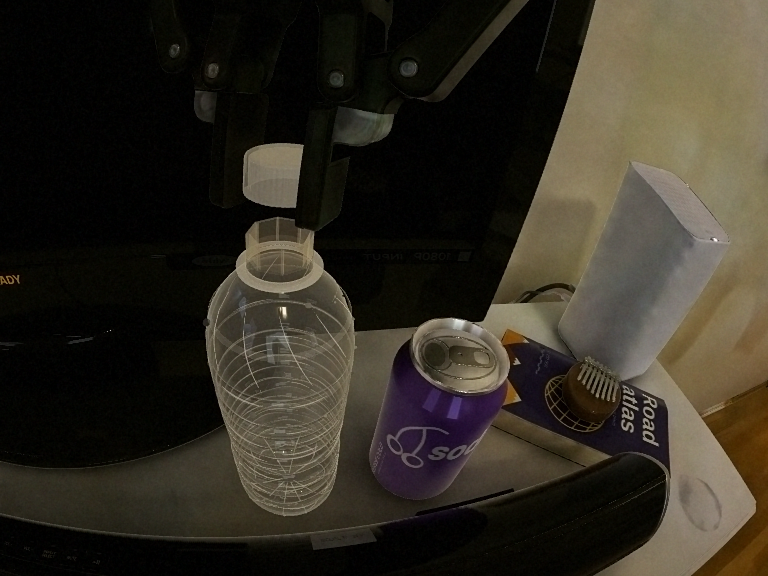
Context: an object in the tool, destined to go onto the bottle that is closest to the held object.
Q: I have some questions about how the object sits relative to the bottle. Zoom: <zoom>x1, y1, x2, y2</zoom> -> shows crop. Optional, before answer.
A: <zoom>220, 120, 360, 260</zoom>
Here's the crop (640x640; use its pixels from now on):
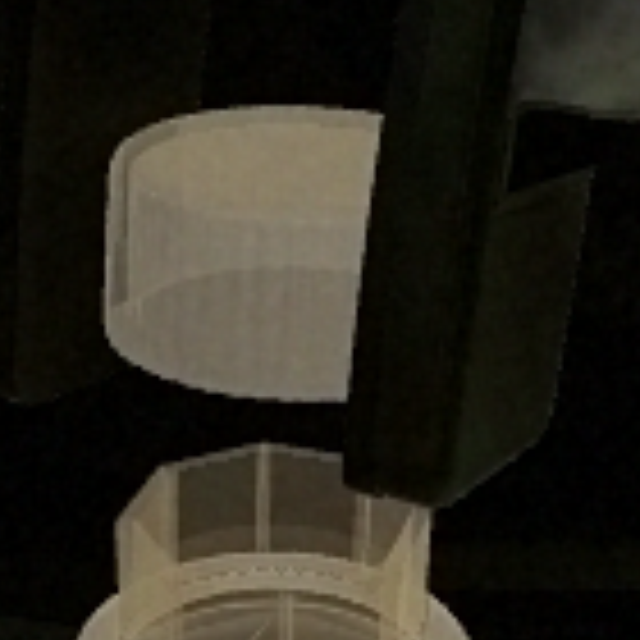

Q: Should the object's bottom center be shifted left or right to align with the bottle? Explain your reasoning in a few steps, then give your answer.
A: Bottom at [297, 324], bottle at [273, 514]
Gap along the axis ≈ 12.8 mm
Pushed straight on, it lands at [291, 473]
Its miss has a component of 16.5 px right
Scale that way ≈ 12.93 px/mm
Offset = 16.5 / 12.93 = 1.3 mm
Answer: left

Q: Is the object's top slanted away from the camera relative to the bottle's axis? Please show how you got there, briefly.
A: If it were straight, the object would be seen about 67° from end-on
It's seen about 69° from end-on
Its top leans 69 - 67 = 2° away from the camera, so its bottom points towards the camera
Answer: yes

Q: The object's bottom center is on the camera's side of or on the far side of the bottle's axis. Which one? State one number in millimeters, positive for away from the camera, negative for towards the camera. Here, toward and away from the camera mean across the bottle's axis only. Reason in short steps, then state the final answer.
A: Bottom at [297, 324], bottle at [273, 514]
Gap along the axis ≈ 12.8 mm
Pushed straight on, it lands at [291, 473]
Its miss has a component of 41.0 px away from the camera
Scale that way ≈ 6.26 px/mm
Offset = 41.0 / 6.26 = 6.5 mm
Answer: +6.5
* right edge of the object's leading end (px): [489, 332]
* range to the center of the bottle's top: 13.6 cm
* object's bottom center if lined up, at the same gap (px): [278, 360]
